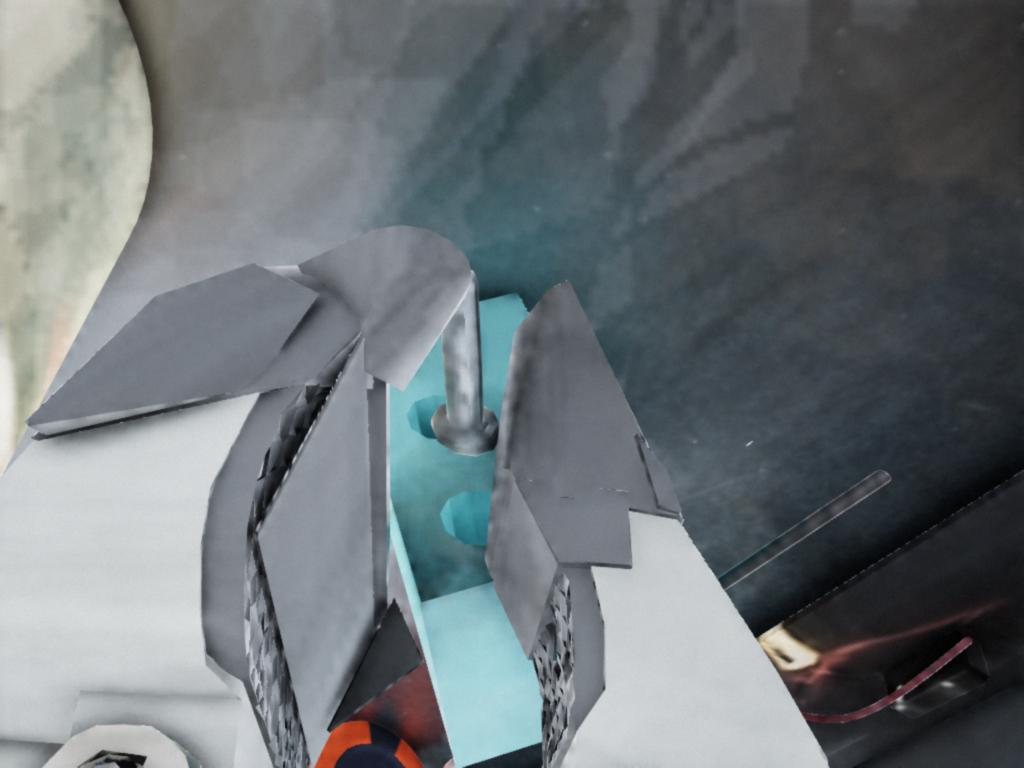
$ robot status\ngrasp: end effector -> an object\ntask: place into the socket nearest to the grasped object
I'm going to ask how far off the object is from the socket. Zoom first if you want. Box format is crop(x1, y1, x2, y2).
crop(300, 310, 640, 650)
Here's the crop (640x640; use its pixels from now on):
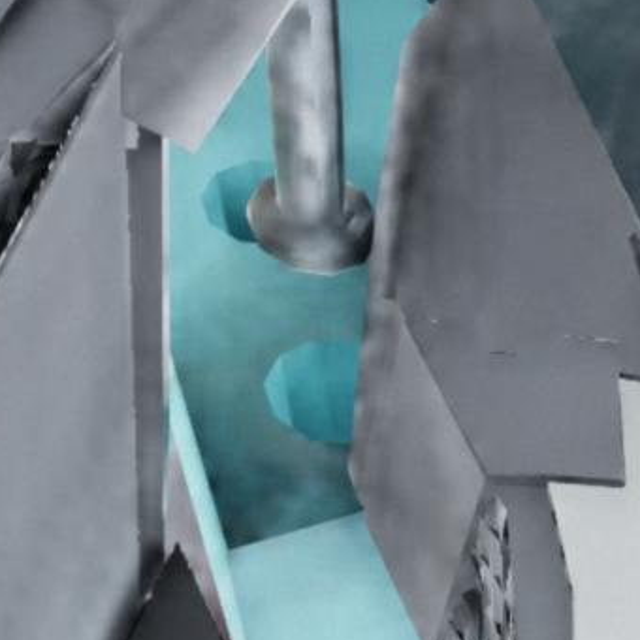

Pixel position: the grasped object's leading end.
x=313, y=232

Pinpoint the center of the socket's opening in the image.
x=336, y=390

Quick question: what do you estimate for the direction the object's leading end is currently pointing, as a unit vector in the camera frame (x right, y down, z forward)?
[0.01, 0.75, 0.66]

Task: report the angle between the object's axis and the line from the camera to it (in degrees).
46°

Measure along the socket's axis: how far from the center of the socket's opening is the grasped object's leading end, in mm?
13.6 mm

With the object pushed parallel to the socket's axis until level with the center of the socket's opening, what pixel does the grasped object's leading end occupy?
x=337, y=391

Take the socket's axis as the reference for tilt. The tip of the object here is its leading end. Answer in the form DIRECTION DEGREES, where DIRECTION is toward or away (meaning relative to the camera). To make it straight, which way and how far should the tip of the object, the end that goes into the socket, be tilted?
toward 2

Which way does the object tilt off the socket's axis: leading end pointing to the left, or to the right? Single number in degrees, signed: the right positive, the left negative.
-4

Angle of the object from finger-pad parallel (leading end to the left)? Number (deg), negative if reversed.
-6
